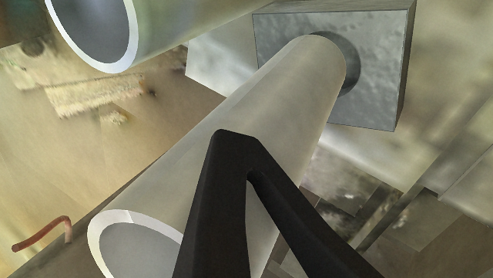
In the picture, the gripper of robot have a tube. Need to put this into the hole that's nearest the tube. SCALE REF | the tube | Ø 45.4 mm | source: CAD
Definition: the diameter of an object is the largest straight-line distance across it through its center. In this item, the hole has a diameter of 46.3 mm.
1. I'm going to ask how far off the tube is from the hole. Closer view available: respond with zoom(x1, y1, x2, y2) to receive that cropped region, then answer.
zoom(140, 0, 400, 260)
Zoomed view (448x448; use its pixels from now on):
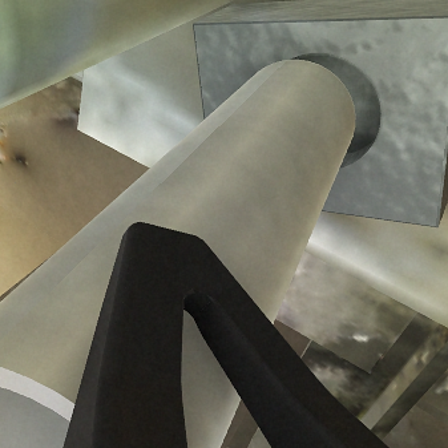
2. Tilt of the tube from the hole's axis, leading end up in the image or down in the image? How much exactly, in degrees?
down, 4 degrees
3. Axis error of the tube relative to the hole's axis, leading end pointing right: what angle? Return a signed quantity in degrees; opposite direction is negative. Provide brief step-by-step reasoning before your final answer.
Leading end at [293, 120]
50 mm back along its center line: [256, 172]
If it were straight, that would be at [236, 176]
The difference has a component of 19.0 px right
At about 3.01 px/mm, that's 19.0 / 3.01 = 6.3 mm
Its rear end leans asin(6.3 / 50) = 7° that way, so its leading end points left
=> -7
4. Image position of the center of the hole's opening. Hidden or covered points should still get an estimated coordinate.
[318, 114]
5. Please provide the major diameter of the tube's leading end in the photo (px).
120 px
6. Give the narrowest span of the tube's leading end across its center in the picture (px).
115 px
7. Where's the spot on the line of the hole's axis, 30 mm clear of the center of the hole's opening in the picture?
[289, 144]
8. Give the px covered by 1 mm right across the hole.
2.6
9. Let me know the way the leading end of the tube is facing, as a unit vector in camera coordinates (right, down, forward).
[0.39, -0.49, 0.78]
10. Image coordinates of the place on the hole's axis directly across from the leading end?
[312, 120]
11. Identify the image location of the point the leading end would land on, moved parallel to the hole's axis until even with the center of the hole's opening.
[299, 114]
